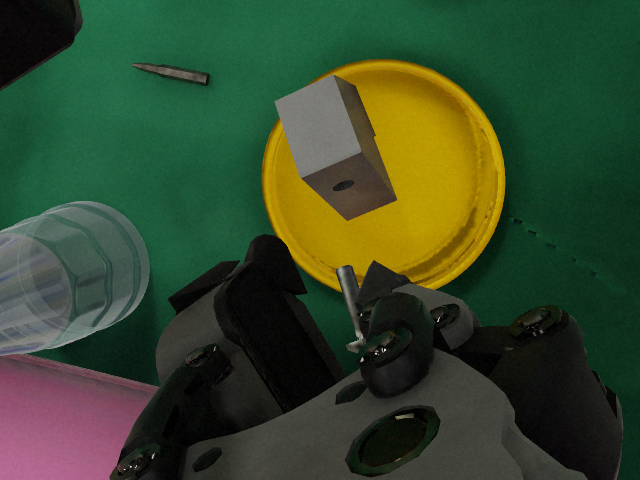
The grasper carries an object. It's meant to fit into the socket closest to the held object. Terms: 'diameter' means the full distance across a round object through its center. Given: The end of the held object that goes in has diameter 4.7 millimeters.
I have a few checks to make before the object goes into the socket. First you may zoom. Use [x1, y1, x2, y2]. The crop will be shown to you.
[230, 160, 400, 330]
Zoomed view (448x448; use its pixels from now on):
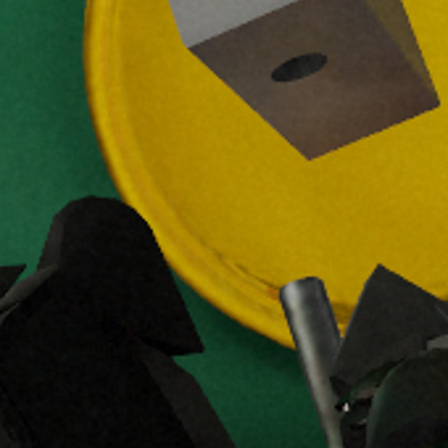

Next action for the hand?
Swing the object's back end 7.3° nearer to the camera, pivoting on its leading end. Shift the object 7.4 mm to the right and 2.6 mm further from the camera. Then slide it straight in.

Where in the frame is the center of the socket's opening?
(299, 67)

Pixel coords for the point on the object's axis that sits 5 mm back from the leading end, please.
(313, 328)

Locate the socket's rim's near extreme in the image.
(296, 57)

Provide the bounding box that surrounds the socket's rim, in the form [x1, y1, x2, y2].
[271, 53, 327, 82]

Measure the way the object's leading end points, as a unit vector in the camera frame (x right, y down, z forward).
[-0.31, -0.93, 0.19]

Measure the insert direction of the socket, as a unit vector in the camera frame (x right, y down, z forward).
[-0.30, -0.90, 0.31]

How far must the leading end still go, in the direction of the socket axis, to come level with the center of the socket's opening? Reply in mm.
23.1 mm

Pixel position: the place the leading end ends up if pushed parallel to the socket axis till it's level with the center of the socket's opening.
(230, 82)

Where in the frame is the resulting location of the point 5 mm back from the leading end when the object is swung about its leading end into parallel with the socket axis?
(313, 327)
